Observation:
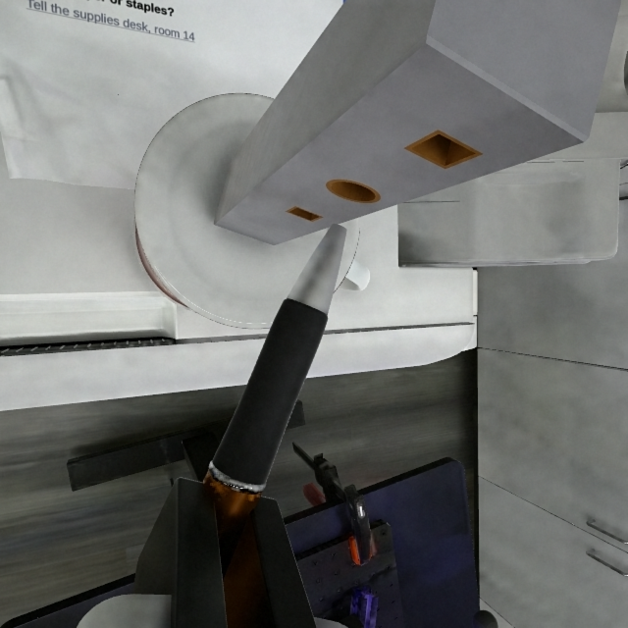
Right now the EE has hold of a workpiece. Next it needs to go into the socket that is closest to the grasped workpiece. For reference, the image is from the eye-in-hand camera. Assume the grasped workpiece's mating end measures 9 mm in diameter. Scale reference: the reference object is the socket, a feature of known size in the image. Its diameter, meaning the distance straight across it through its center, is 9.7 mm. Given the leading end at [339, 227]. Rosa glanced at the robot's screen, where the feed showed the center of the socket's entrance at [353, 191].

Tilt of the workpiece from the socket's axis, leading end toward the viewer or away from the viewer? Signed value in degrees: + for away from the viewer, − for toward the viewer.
0
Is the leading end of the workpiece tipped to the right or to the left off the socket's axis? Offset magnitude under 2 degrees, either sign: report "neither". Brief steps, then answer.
Leading end at [339, 227]
50 mm back along its center line: [247, 450]
If it were straight, that would be at [277, 460]
The difference has a component of 31.0 px to the left
At about 4.89 px/mm, that's 31.0 / 4.89 = 6.3 mm
Its back end leans asin(6.3 / 50) = 7° that way, so its leading end points to the right
=> right
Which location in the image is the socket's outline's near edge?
[355, 183]
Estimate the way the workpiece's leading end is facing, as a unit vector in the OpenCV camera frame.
[0.38, -0.92, 0.06]
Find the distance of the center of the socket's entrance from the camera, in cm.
9.6 cm
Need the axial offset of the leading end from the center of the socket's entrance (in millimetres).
8.0
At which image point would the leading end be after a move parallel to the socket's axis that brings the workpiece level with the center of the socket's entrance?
[349, 191]
